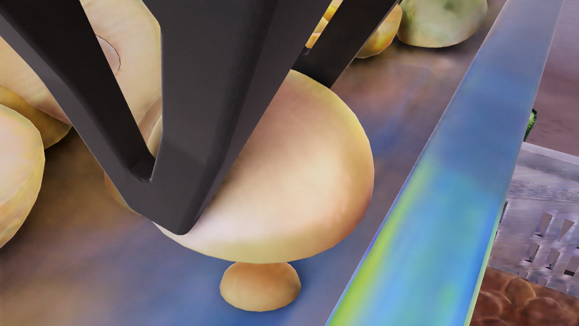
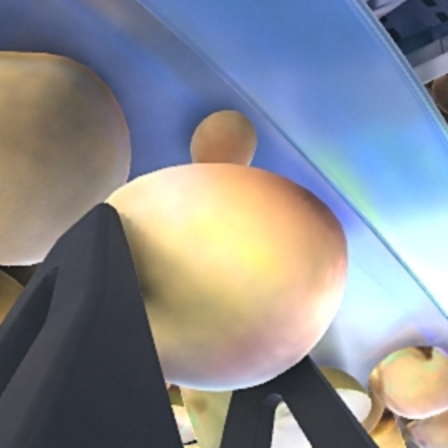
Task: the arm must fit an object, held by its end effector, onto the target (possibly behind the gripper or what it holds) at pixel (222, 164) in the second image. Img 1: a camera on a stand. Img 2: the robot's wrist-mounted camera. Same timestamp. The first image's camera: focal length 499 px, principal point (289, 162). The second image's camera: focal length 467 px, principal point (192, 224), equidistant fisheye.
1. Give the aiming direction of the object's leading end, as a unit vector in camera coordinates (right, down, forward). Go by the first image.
[-0.05, 0.76, 0.64]
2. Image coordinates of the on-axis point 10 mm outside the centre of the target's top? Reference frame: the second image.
(220, 189)
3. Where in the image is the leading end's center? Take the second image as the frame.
(214, 266)
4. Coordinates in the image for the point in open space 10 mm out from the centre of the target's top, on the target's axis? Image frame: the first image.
(259, 242)
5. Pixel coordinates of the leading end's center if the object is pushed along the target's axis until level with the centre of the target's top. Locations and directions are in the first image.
(260, 266)
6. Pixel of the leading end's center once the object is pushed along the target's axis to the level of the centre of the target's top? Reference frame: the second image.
(221, 164)
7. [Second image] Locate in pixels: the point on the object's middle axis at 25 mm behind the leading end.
(212, 372)
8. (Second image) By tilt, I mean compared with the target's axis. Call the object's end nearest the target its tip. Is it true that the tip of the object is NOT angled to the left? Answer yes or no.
no
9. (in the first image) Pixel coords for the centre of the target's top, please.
(260, 266)
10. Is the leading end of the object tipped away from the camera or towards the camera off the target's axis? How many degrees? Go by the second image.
Away, 1 degree
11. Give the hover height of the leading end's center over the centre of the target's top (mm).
34.1 mm
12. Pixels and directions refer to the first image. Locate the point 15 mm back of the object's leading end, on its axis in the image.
(258, 123)
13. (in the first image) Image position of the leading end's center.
(257, 174)
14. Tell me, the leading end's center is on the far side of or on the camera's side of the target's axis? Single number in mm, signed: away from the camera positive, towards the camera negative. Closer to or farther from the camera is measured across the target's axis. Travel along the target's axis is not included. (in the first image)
0.2
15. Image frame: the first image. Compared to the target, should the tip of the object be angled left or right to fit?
Right.
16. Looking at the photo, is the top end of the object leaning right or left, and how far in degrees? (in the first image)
Right, 2°
